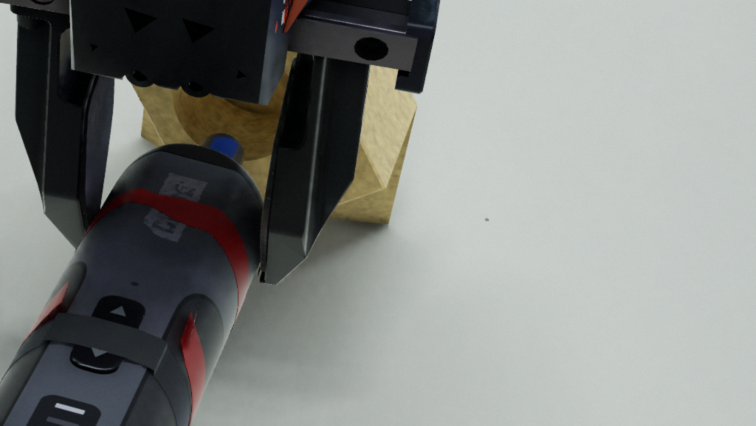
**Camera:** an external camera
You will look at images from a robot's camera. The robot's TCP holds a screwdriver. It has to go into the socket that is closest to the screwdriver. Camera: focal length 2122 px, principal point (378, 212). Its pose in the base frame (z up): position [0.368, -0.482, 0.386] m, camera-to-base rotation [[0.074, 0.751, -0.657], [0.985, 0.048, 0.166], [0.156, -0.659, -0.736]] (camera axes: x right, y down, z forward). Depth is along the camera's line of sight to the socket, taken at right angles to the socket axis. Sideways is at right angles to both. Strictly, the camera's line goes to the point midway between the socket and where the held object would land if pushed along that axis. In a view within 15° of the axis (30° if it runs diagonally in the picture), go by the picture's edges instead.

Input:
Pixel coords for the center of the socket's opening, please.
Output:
(235, 102)
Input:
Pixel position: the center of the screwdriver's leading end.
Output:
(222, 153)
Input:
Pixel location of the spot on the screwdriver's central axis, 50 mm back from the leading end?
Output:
(170, 256)
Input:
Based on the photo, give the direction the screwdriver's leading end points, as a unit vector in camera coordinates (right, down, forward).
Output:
[0.15, -0.45, 0.88]
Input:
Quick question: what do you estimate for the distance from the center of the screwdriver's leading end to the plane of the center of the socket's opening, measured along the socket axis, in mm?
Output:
22.1 mm
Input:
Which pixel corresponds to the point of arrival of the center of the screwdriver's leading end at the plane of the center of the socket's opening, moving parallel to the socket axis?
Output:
(244, 113)
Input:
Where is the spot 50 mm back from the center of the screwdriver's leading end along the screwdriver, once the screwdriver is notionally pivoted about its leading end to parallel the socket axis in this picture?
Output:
(166, 256)
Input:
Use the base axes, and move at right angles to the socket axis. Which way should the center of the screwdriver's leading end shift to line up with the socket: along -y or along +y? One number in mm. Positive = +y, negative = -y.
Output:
-2.3
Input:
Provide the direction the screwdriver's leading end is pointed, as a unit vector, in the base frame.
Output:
[-0.90, 0.27, -0.33]
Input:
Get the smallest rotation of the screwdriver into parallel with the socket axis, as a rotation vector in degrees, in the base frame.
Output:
[0, 0, -1]
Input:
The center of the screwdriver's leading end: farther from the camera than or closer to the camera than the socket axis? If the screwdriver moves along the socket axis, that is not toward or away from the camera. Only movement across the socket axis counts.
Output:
farther
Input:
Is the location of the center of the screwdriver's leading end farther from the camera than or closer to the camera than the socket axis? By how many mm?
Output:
farther, 1.3 mm
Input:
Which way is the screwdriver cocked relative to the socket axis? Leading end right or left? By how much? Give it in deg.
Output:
left, 1 deg
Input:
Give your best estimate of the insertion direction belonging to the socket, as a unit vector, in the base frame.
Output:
[-0.90, 0.29, -0.32]
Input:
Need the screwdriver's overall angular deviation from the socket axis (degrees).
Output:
1 deg
